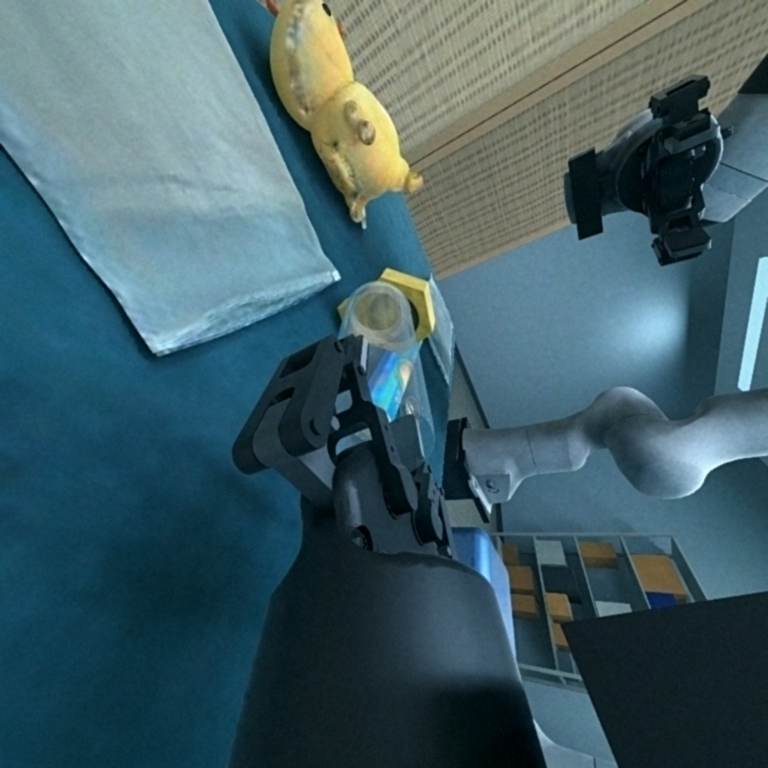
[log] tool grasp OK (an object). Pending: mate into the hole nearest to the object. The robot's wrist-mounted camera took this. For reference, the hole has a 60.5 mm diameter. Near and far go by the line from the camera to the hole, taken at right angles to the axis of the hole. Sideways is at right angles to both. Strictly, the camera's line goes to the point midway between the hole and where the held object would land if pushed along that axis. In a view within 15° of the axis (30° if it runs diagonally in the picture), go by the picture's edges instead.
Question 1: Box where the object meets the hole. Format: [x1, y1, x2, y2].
[210, 230, 430, 450]
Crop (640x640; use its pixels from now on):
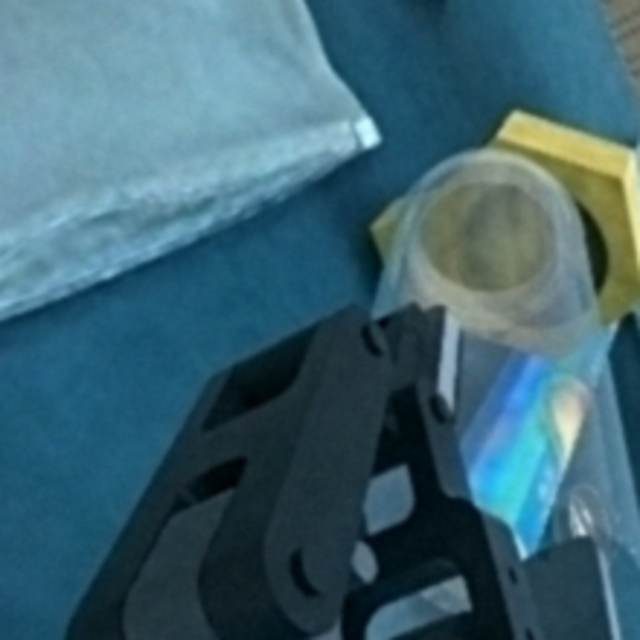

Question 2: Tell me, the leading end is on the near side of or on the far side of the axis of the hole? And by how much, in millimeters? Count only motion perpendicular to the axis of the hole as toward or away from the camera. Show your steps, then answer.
Leading end at x=489, y=225, hole at x=529, y=259
Gap along the axis ≈ 6.8 mm
Pushed straight in, it lands at x=493, y=218
Its miss has a component of 16.1 px to the near side
Scale that way ≈ 2.38 px/mm
Offset = 16.1 / 2.38 = 6.8 mm
So: 6.8 mm to the near side

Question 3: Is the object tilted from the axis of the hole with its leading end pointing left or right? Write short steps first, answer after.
Leading end at x=489, y=225
50 mm back along its center line: x=487, y=286
If it were straight, that would be at x=450, y=286
The difference has a component of 32.2 px right
At about 3.1 px/mm, that's 32.2 / 3.1 = 10.4 mm
Its tail end leans asin(10.4 / 50) = 12° that way, so its leading end points left
So: Left

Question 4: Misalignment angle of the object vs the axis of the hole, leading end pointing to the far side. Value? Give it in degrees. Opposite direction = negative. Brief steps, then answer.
Leading end at x=489, y=225
50 mm back along its center line: x=487, y=286
If it were straight, that would be at x=450, y=286
The difference has a component of 16.1 px to the near side
At about 2.66 px/mm, that's 16.1 / 2.66 = 6.1 mm
Its tail end leans asin(6.1 / 50) = 7° that way, so its leading end points to the far side
So: 7

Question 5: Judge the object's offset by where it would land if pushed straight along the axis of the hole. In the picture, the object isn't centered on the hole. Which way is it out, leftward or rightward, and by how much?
Leftward, 19.6 mm

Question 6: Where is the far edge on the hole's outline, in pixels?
x=496, y=316

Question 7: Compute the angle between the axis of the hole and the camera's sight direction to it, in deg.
28

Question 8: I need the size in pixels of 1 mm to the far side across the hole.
2.3

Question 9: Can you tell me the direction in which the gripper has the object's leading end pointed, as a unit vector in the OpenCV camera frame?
[-0.01, -0.61, 0.79]
